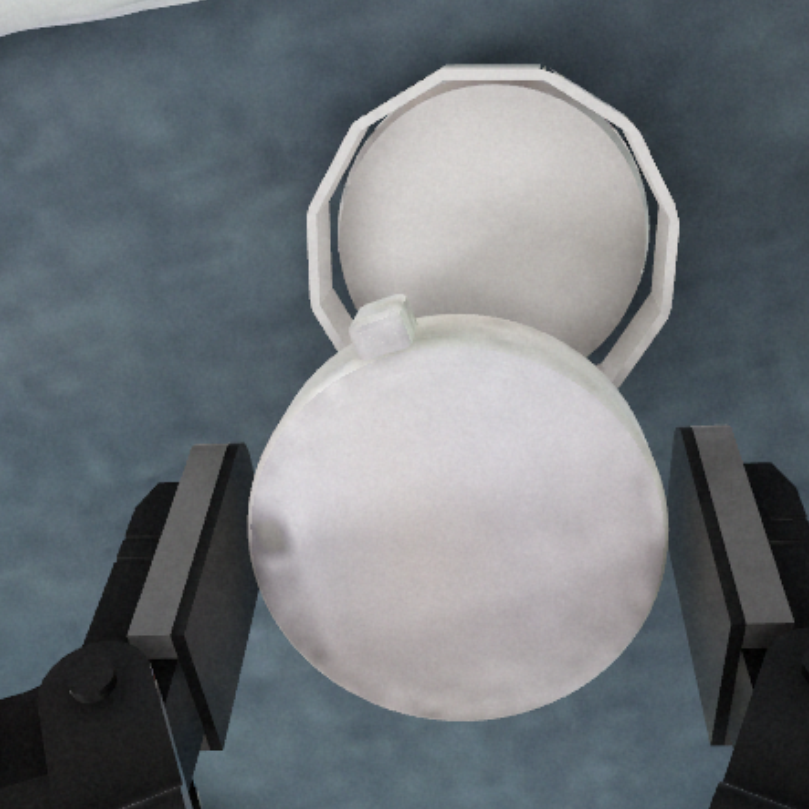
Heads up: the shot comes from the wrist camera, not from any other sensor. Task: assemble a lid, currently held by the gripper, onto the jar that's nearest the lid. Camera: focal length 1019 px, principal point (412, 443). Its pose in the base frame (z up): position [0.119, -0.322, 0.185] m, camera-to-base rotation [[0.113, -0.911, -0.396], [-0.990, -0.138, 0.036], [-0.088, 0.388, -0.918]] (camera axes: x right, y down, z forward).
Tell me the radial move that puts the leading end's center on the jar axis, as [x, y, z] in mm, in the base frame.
[30.3, 0.4, 0.0]
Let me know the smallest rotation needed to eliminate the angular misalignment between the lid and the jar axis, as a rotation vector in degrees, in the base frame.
[-1, -3, 0]
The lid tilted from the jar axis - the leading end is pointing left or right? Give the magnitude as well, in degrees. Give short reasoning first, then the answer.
Leading end at (458, 502)
10 mm back along its center line: (455, 534)
If it were straight, that would be at (454, 537)
The difference has a component of 0.9 px right
At about 7.86 px/mm, that's 0.9 / 7.86 = 0.1 mm
Its rear end leans asin(0.1 / 10) = 1° that way, so its leading end points left
So: 1 degree left
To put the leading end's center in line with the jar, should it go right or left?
right
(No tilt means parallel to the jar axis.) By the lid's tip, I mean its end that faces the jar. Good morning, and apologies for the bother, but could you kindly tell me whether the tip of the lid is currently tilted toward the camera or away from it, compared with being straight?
Away
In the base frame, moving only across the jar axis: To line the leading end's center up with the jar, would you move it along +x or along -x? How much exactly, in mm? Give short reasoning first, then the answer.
Move right ≈ 0.9 mm, along [0.04, -1.00, 0.00]
Move farther from the camera ≈ -30.3 mm, along [-1.00, -0.04, 0.00]
x: 0.9 × 0.04 + -30.3 × -1.0 = 30.3 mm
So: 30.3 mm +x
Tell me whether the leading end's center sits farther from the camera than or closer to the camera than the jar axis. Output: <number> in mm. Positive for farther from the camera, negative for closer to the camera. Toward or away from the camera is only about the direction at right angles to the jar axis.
30.3
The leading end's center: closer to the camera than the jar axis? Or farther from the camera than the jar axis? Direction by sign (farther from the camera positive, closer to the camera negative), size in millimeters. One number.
30.3
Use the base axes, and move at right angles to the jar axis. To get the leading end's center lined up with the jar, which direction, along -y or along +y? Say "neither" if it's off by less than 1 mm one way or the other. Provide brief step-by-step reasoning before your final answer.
Move right ≈ 0.9 mm, along [0.04, -1.00, 0.00]
Move farther from the camera ≈ -30.3 mm, along [-1.00, -0.04, 0.00]
y: 0.9 × -1.0 + -30.3 × -0.04 = 0.3 mm
So: neither
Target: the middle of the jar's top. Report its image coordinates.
(488, 263)
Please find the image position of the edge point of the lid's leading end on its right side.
(652, 521)
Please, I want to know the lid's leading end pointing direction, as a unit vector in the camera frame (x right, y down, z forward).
[0.07, -0.35, 0.94]
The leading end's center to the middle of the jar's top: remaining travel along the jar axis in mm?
Unclear when looking along the axis: roughly 7 to 22 mm. A side view would help.
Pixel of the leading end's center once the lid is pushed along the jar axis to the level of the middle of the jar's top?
(462, 465)
